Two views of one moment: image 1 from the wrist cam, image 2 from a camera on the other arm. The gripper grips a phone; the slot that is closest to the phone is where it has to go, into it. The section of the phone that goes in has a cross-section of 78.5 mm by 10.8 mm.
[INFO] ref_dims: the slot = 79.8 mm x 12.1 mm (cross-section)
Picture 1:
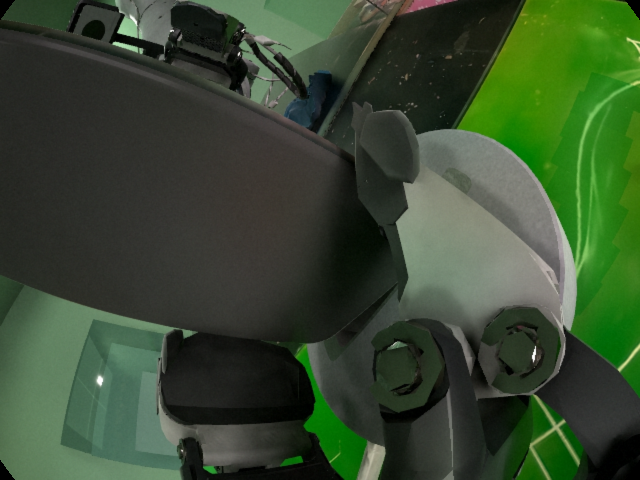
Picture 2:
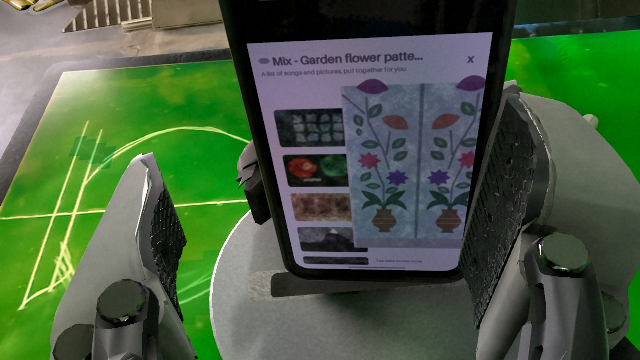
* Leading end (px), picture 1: (375, 289)
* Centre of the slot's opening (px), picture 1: (387, 277)
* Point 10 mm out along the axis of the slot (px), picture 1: (369, 272)
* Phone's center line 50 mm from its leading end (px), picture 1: (262, 262)
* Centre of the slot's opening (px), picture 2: (360, 278)
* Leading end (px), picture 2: (375, 273)
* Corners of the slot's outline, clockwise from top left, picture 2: (270, 273), (447, 258), (454, 282), (270, 297)
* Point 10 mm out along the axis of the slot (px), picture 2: (361, 265)
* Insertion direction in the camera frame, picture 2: [0.05, 0.66, 0.75]
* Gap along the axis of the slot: 2 mm
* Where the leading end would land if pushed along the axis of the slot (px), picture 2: (375, 276)
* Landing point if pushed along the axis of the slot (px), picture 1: (379, 290)
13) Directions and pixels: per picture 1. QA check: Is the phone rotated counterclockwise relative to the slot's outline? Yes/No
No
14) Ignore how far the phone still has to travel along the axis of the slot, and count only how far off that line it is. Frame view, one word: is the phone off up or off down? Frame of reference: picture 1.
down
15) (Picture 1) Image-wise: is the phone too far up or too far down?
Too far down
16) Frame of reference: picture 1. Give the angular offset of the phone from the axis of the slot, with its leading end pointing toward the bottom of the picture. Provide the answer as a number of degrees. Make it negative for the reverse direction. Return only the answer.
-1
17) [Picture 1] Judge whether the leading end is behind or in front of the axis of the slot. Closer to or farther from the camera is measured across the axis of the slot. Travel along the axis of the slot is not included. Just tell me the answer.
Behind
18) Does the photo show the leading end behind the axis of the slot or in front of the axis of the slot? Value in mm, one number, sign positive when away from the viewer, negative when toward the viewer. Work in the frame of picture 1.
3
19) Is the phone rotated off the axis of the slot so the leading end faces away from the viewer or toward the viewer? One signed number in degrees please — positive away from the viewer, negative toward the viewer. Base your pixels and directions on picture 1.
6
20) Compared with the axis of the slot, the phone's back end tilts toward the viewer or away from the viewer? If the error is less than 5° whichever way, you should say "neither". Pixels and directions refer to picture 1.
Toward
